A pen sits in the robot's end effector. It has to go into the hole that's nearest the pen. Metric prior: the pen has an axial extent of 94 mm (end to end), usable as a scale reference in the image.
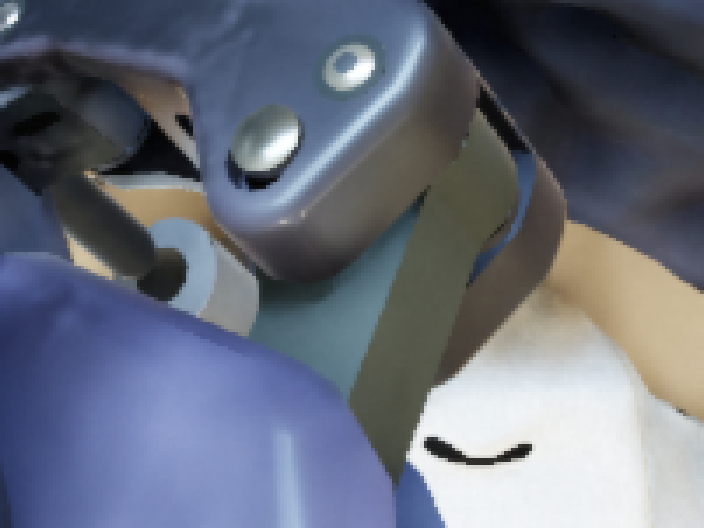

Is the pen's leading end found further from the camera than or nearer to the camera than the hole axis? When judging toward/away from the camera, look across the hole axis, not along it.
further

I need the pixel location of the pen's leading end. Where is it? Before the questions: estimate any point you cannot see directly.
(138, 257)

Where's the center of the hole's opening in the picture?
(161, 275)

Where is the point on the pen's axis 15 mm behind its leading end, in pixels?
(96, 221)

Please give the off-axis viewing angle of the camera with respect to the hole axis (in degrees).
42 degrees

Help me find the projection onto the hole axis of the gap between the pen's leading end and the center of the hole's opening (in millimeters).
5 mm

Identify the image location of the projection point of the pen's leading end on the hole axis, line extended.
(147, 262)

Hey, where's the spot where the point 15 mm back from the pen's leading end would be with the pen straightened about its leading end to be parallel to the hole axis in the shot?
(96, 220)

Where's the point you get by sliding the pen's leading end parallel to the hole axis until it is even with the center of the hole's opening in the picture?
(152, 270)
